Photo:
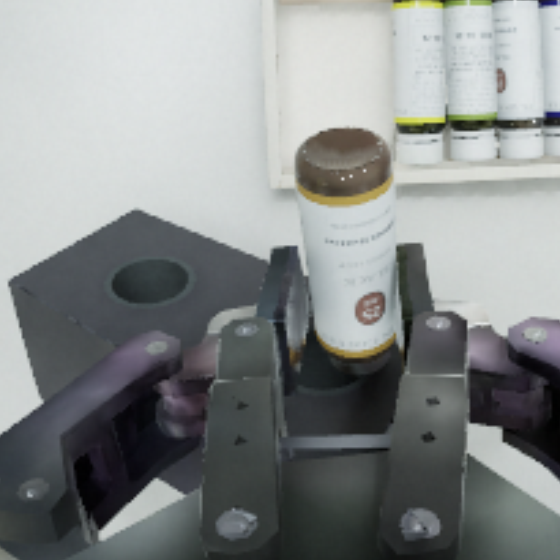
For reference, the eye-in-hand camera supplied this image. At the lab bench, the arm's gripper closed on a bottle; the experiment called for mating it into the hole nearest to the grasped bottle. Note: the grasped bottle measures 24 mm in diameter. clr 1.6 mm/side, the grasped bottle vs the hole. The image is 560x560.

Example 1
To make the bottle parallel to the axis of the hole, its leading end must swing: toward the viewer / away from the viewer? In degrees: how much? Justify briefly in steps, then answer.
If it were straight, the bottle would be seen about 50° from end-on
It's seen about 42° from end-on
Its tail end leans 50 - 42 = 8° toward the viewer, so its leading end points away from the viewer
Answer: 8° toward
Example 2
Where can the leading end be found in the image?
(359, 352)
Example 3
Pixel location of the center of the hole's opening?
(322, 358)
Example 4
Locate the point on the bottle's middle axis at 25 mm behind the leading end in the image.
(354, 292)
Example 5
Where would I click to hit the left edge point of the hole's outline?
(277, 357)
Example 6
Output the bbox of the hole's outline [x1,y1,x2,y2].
[277, 330, 368, 389]
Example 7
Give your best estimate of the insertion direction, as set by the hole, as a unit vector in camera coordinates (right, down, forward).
[-0.01, 0.92, 0.39]
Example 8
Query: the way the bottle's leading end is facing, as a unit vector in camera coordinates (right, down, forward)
[0.08, 0.85, 0.51]
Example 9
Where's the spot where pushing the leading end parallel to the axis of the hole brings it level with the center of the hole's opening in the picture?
(359, 357)
